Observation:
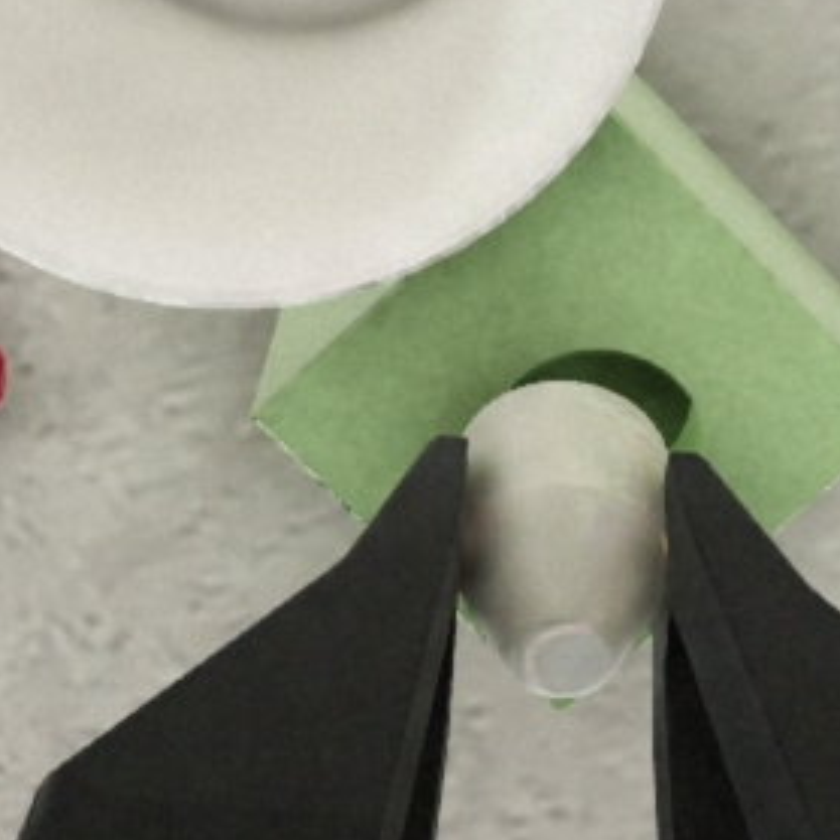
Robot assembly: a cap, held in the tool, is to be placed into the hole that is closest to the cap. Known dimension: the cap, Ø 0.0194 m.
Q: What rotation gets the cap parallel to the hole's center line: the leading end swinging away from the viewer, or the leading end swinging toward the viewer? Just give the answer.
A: away

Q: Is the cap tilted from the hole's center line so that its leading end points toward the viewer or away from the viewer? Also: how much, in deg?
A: 13° toward

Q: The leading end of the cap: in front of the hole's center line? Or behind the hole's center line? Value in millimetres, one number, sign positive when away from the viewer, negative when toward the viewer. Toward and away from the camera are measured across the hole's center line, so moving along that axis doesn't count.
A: -0.5

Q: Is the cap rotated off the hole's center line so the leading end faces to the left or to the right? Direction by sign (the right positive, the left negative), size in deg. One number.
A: 2

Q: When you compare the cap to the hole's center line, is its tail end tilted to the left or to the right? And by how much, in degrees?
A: 2° left
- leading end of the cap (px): (561, 466)
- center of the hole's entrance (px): (596, 452)
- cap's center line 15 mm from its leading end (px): (562, 573)
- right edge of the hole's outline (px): (706, 443)
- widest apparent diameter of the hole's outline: 219 px
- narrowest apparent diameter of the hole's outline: 202 px
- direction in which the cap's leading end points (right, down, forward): [0.05, -0.46, 0.89]
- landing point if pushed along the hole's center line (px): (560, 450)
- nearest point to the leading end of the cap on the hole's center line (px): (598, 468)
